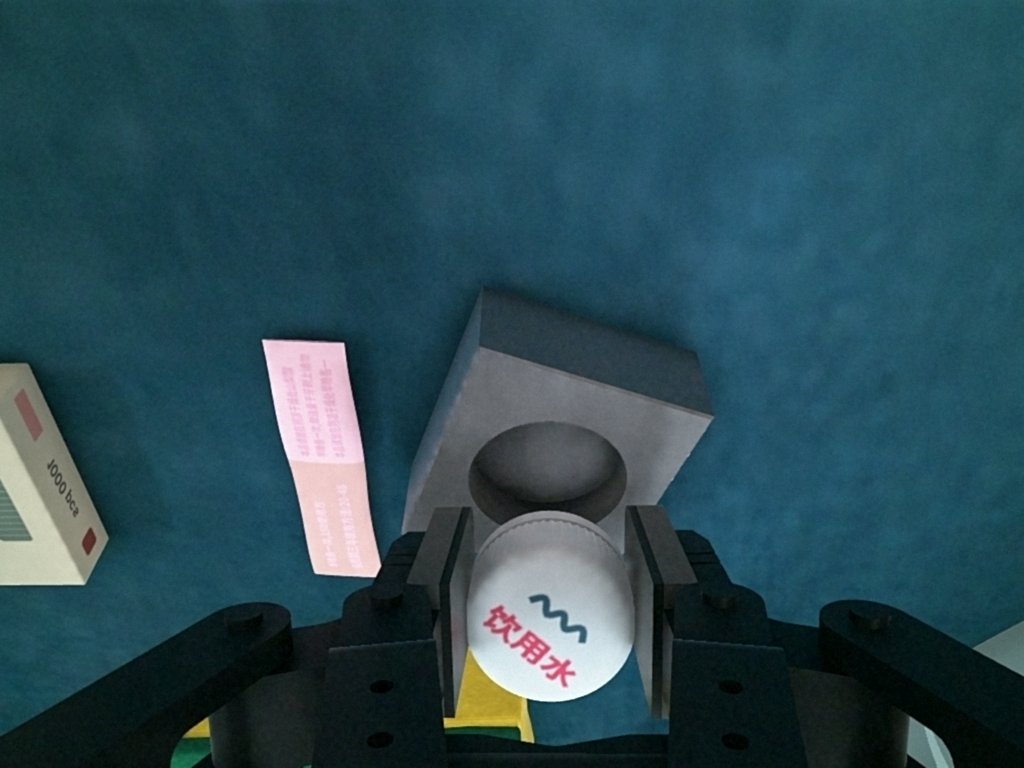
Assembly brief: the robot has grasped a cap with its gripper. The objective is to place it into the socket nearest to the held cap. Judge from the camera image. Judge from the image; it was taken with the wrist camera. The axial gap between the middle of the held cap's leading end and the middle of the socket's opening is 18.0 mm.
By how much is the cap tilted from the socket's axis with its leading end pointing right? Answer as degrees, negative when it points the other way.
0

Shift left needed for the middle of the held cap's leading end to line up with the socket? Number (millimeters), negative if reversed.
0

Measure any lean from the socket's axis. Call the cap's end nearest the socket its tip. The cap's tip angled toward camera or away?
away

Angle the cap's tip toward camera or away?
toward

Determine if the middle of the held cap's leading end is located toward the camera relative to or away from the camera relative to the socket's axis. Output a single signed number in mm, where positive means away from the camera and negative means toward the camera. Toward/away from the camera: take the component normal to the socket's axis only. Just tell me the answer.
10

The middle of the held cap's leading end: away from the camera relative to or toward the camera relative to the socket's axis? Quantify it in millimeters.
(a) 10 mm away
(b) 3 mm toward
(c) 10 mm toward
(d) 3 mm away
a
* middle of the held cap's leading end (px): x=549, y=585
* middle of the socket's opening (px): x=547, y=482
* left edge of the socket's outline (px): x=468, y=484
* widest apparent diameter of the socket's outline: 158 px
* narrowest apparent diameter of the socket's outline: 114 px
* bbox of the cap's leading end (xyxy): [471, 511, 628, 656]
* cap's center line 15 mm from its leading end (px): x=550, y=623
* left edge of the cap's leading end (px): x=470, y=587
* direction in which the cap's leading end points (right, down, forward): [0.04, -0.21, 0.98]
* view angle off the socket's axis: 44 degrees
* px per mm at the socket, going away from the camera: 3.5
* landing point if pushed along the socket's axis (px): x=547, y=517
